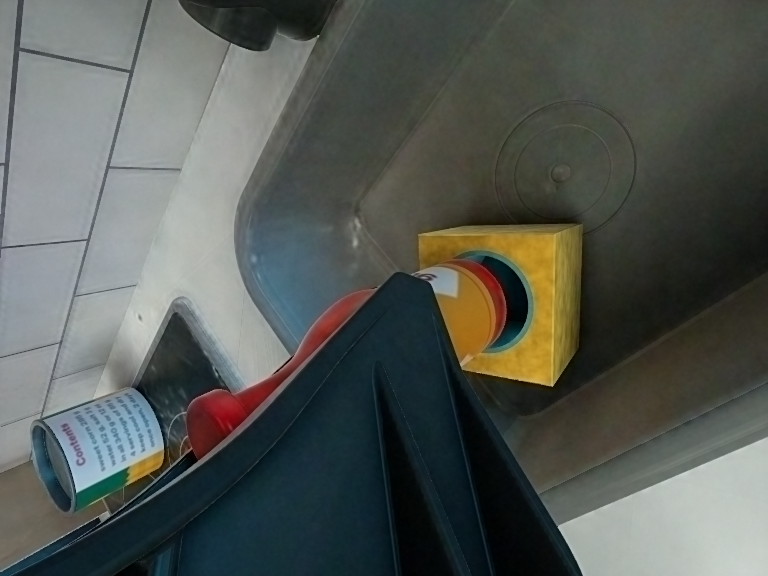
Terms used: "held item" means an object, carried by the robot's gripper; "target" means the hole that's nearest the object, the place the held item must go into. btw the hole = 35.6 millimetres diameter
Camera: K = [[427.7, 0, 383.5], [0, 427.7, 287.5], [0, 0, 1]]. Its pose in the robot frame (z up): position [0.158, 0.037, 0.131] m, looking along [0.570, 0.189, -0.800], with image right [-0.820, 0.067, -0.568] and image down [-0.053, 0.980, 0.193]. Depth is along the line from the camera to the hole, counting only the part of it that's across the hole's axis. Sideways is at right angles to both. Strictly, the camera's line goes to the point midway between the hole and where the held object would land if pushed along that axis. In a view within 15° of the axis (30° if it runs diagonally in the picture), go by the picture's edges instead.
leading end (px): (464,303)
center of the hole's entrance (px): (480,302)
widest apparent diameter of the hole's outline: 96 px
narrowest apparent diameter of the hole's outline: 87 px
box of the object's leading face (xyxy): [425, 258, 507, 348]
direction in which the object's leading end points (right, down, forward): [0.62, -0.23, 0.75]
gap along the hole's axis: 7.4 mm
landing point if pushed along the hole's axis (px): (472,299)

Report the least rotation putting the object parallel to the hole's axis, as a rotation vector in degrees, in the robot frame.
[3, -4, 0]

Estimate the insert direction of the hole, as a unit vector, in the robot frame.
[0.00, 0.00, -1.00]

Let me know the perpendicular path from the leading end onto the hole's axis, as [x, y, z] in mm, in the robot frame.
[-3.2, 0.9, 0.0]

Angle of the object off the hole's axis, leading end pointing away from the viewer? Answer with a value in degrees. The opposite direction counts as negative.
-5

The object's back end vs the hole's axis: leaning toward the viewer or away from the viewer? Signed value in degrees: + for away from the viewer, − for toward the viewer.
5

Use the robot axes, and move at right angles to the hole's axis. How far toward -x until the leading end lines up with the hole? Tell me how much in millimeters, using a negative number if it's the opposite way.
3.2

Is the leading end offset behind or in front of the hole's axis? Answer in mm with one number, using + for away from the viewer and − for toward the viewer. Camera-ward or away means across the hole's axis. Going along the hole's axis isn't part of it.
2.2

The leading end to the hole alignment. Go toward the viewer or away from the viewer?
toward
